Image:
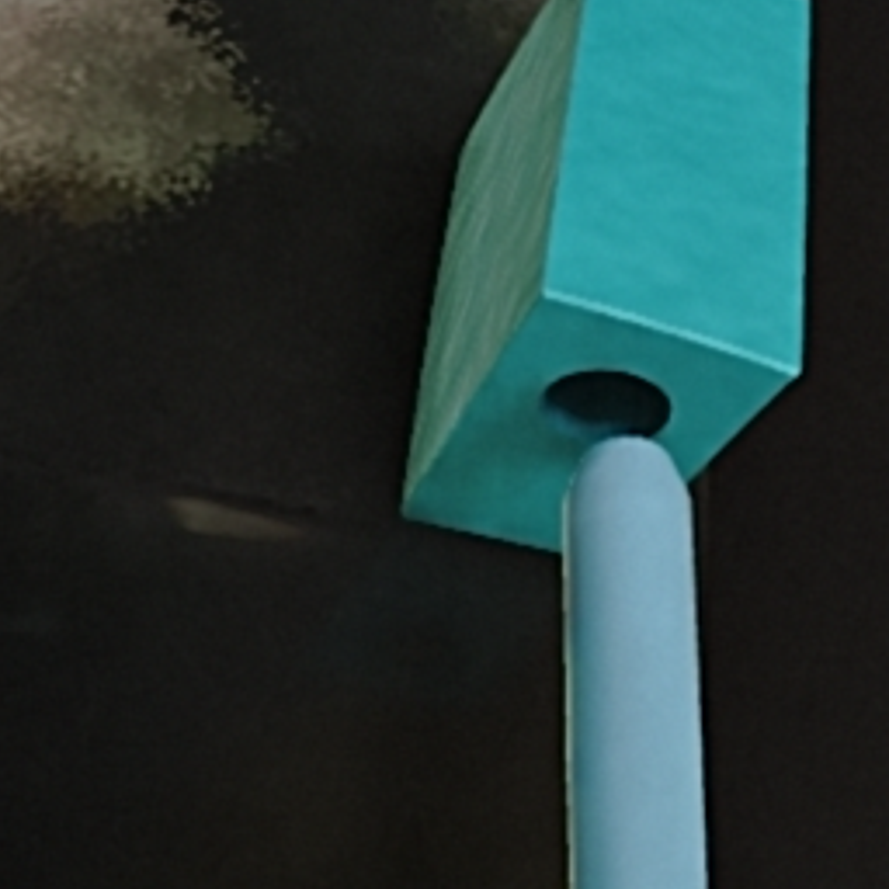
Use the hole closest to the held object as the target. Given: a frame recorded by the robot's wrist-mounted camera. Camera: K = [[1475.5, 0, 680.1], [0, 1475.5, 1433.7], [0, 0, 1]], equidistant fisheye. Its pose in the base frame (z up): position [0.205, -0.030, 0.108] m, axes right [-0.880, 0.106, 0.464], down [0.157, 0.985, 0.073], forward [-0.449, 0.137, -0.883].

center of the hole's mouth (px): (605, 408)
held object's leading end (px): (625, 466)
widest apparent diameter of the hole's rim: 133 px
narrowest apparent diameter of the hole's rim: 73 px
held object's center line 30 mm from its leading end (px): (635, 807)
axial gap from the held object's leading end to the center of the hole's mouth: 9.8 mm
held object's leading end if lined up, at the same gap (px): (596, 504)
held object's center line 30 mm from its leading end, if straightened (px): (597, 825)
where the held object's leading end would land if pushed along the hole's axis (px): (633, 368)

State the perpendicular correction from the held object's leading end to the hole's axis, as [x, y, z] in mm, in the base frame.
[-0.4, 0.1, -6.1]

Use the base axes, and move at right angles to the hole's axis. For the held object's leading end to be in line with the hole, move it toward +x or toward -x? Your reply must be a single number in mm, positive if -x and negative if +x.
0.4

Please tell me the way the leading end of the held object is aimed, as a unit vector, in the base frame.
[-0.15, -0.98, -0.13]

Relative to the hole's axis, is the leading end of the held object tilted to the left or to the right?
left

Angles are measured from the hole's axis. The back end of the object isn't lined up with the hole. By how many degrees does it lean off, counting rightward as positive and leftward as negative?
+5°

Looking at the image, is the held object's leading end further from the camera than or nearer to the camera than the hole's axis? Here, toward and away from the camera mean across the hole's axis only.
nearer

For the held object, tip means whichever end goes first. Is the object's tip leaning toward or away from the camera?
It's leaning away from the camera.

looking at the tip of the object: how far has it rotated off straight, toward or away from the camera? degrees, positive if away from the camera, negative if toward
+6°
